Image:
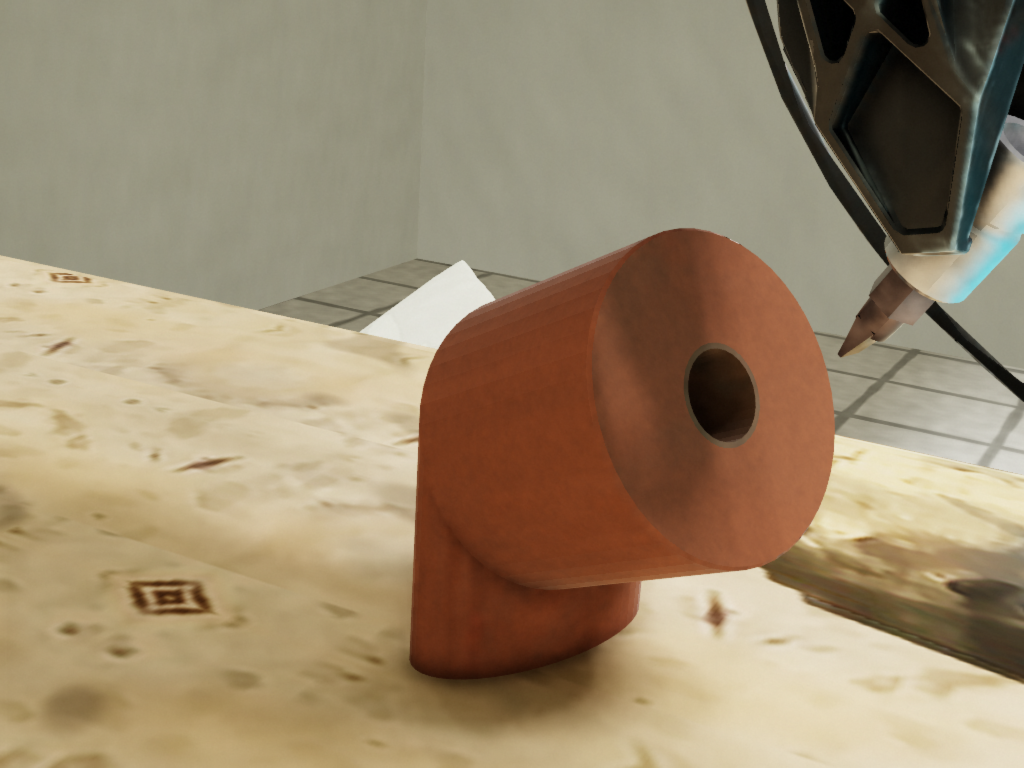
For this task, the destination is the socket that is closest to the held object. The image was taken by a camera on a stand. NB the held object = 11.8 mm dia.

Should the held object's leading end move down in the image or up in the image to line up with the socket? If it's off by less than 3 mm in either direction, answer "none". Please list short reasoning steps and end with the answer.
Leading end at (848, 353), socket at (722, 395)
Gap along the axis ≈ 23.6 mm
Pushed straight in, it lands at (715, 388)
Its miss has a component of 8.5 px up in the image
Scale that way ≈ 7.02 px/mm
Offset = 8.5 / 7.02 = 1.2 mm
Answer: none
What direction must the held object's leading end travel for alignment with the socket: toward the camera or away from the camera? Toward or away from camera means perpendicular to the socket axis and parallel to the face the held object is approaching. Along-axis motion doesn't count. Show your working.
Leading end at (848, 353), socket at (722, 395)
Gap along the axis ≈ 23.6 mm
Pushed straight in, it lands at (715, 388)
Its miss has a component of 5.4 px toward the camera
Scale that way ≈ 4.79 px/mm
Offset = 5.4 / 4.79 = 1.1 mm
Answer: Away
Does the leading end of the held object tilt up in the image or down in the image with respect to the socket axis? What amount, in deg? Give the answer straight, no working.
Down, 29°
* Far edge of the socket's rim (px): (753, 387)
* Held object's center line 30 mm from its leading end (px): (1003, 180)
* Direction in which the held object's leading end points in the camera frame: [-0.41, 0.63, 0.66]
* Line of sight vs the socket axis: 48°
